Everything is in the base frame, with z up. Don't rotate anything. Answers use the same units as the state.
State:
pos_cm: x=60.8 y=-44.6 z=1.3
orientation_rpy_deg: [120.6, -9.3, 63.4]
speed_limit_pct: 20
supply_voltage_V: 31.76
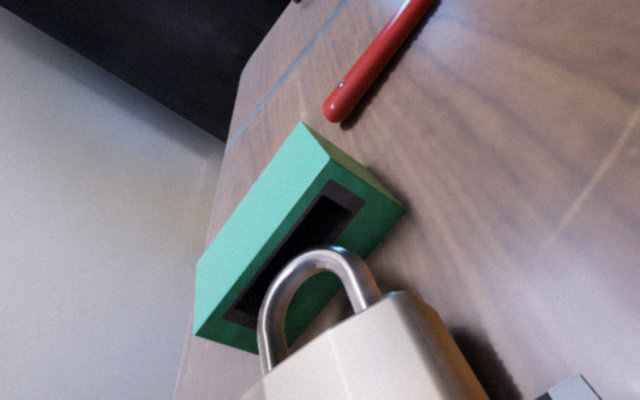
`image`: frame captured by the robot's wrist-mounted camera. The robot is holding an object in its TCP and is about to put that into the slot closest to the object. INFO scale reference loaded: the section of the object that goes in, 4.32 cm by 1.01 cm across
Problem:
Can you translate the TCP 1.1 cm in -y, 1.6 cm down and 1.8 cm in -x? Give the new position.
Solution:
x=59.0 y=-45.7 z=-0.3
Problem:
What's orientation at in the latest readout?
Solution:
[120.6, -9.3, 63.4]
